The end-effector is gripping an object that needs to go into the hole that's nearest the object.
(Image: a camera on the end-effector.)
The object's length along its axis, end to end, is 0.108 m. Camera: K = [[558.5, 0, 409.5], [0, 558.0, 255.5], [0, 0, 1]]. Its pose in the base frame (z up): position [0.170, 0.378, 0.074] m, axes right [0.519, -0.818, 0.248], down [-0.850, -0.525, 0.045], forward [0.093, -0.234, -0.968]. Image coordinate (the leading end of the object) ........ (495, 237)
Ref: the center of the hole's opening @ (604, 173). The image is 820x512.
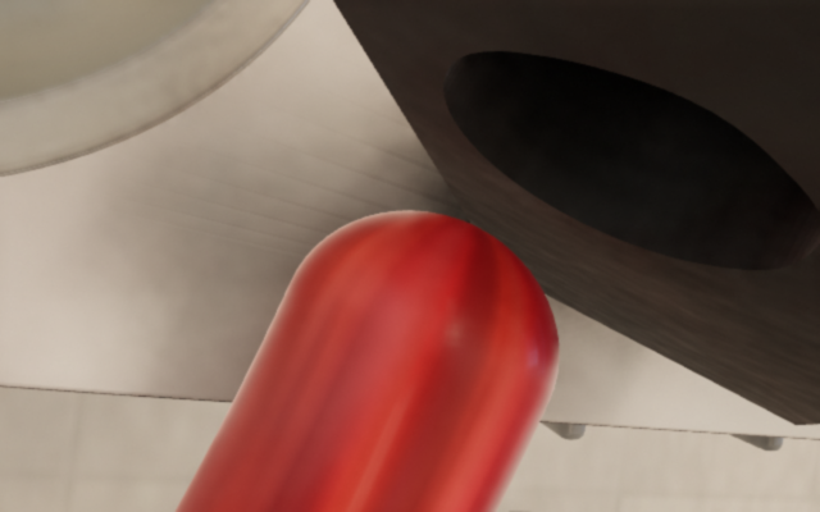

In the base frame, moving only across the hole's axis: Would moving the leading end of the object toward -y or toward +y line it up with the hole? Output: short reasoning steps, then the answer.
Move to the right ≈ 5.0 mm, along [0.00, -0.92, 0.39]
Move further from the camera ≈ -9.3 mm, along [0.00, -0.39, -0.92]
y: 5.0 × -0.92 + -9.3 × -0.39 = -1.0 mm
Final answer: -y
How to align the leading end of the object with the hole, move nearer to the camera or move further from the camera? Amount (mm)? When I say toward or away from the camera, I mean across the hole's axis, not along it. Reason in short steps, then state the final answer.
Leading end at (495, 237), hole at (604, 173)
Gap along the axis ≈ 6.4 mm
Pushed straight in, it lands at (530, 178)
Its miss has a component of 39.4 px further from the camera
Scale that way ≈ 4.23 px/mm
Offset = 39.4 / 4.23 = 9.3 mm
Final answer: nearer, 9.3 mm
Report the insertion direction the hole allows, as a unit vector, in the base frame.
[1.00, 0.00, 0.00]
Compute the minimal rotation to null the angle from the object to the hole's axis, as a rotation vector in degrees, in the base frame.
[0, 13, 0]
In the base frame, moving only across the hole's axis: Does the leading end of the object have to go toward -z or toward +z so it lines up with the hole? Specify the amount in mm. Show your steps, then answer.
Move to the right ≈ 5.0 mm, along [0.00, -0.92, 0.39]
Move further from the camera ≈ -9.3 mm, along [0.00, -0.39, -0.92]
z: 5.0 × 0.39 + -9.3 × -0.92 = 10.5 mm
Final answer: +z, 10.5 mm
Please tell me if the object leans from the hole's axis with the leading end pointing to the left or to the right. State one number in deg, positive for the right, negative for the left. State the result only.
5
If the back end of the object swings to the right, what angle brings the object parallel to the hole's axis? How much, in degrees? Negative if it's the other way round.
5
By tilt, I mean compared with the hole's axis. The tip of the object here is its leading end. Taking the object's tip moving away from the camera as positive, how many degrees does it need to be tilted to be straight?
12°
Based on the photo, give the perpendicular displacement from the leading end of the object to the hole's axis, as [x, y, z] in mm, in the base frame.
[0.0, -1.0, 10.5]
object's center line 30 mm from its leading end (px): (317, 489)
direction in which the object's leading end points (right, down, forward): [0.56, -0.82, -0.12]
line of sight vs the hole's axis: 68°
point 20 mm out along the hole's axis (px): (467, 409)
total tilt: 13°
